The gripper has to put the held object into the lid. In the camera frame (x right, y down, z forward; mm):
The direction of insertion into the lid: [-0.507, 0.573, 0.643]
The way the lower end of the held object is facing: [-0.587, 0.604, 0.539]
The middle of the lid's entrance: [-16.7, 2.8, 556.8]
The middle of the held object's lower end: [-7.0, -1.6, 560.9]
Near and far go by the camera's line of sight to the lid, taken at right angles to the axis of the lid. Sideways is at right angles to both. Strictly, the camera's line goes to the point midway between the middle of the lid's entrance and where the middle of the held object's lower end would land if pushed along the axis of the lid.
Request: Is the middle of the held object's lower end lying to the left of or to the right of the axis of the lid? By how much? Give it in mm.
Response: 4.5 mm right
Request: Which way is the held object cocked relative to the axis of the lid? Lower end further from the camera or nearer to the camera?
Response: Nearer
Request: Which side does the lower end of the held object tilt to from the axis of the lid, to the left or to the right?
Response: Left
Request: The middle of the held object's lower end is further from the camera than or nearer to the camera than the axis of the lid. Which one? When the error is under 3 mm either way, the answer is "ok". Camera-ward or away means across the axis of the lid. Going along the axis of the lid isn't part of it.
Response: Further
